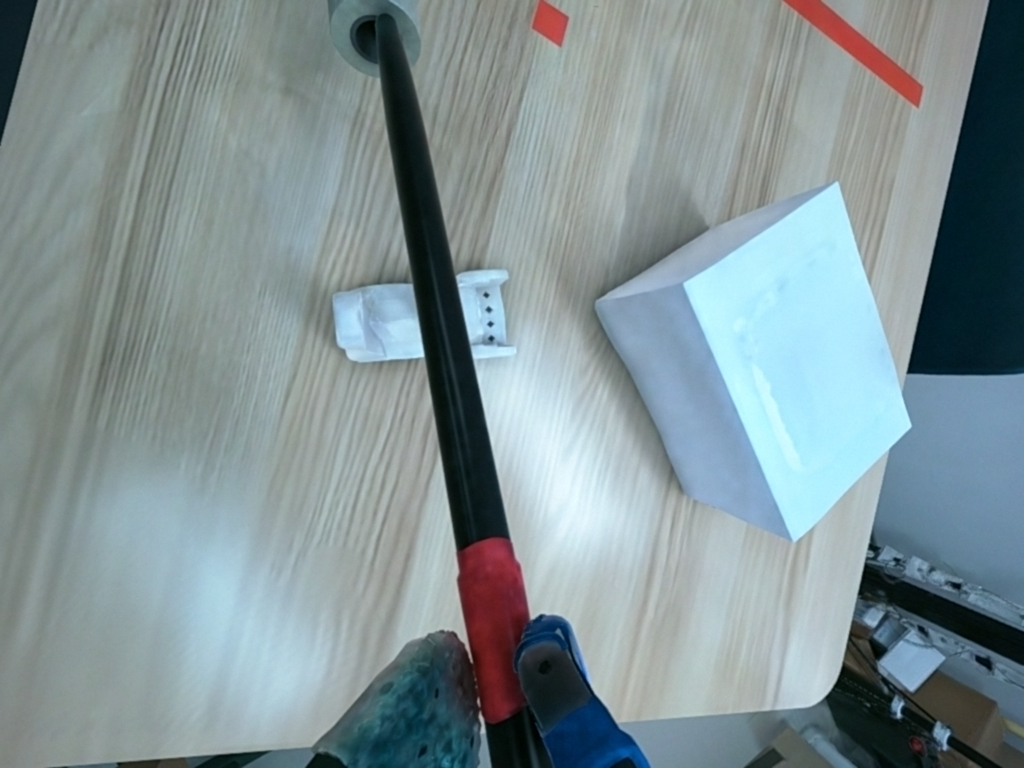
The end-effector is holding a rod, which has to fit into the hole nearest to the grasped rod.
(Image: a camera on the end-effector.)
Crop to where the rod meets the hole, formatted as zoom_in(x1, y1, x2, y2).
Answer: zoom_in(310, 0, 460, 150)
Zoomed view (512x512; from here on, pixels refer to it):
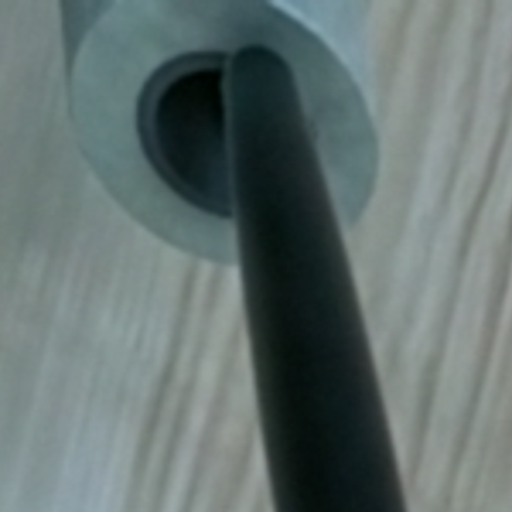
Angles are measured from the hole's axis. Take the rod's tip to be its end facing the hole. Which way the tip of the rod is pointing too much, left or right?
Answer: It points too much to the left.
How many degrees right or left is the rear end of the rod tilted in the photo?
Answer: 3° right.
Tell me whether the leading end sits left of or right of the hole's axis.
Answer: Right
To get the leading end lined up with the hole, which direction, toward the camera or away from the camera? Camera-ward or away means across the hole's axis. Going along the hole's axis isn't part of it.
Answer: Away
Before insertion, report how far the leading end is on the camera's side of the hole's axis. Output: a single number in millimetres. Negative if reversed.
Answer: 8
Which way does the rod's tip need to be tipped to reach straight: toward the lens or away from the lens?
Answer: Toward the lens, by 13°.
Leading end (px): x=258, y=74
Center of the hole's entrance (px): x=229, y=140
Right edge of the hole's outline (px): x=302, y=149
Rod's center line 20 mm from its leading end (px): x=283, y=205
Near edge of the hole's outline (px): x=221, y=69
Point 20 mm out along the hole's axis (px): x=244, y=311
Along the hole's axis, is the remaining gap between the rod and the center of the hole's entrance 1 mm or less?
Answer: Yes
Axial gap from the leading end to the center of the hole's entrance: 1 mm
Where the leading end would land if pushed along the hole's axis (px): x=258, y=69
